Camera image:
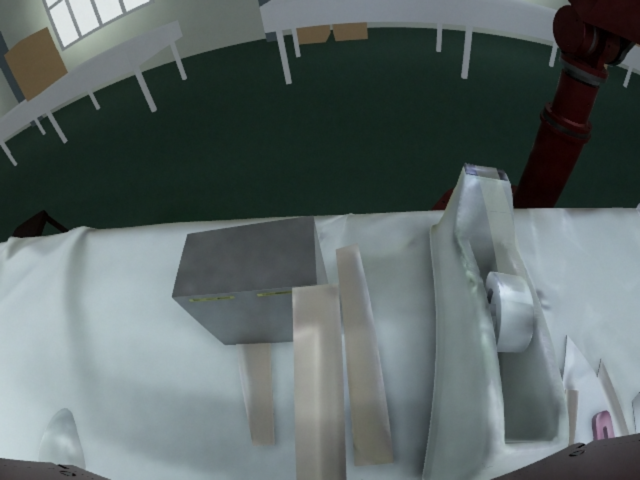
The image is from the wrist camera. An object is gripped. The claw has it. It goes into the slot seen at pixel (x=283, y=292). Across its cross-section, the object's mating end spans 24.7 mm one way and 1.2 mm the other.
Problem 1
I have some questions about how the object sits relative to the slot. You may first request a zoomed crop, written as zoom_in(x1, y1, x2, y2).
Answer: zoom_in(230, 220, 440, 430)
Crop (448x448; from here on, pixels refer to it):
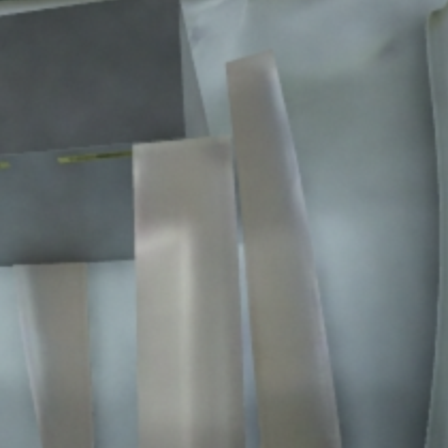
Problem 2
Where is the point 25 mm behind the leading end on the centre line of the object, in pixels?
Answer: (186,233)
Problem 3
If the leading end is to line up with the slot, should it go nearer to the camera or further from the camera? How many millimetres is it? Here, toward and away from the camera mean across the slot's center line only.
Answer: Further, 13.4 mm
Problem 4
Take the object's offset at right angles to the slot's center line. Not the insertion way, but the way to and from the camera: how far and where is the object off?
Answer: 13.4 mm too close to the camera
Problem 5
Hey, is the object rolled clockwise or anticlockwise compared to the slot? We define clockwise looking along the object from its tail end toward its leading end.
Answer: Clockwise
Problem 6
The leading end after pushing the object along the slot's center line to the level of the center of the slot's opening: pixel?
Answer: (181,128)
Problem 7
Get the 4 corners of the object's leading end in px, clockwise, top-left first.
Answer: (132,140), (230,134), (230,136), (133,142)
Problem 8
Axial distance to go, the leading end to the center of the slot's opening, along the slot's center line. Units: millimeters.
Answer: 2.9 mm
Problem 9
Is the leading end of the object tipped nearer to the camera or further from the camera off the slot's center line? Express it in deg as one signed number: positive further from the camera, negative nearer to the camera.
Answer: -6
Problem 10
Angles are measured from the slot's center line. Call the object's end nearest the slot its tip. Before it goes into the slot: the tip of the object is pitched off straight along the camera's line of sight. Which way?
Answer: Toward the lens
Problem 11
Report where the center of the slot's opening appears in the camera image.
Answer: (114,155)
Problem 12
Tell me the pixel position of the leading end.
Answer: (181,138)
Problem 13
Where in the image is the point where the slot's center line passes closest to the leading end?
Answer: (113,164)
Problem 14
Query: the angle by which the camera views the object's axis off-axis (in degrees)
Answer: 66°
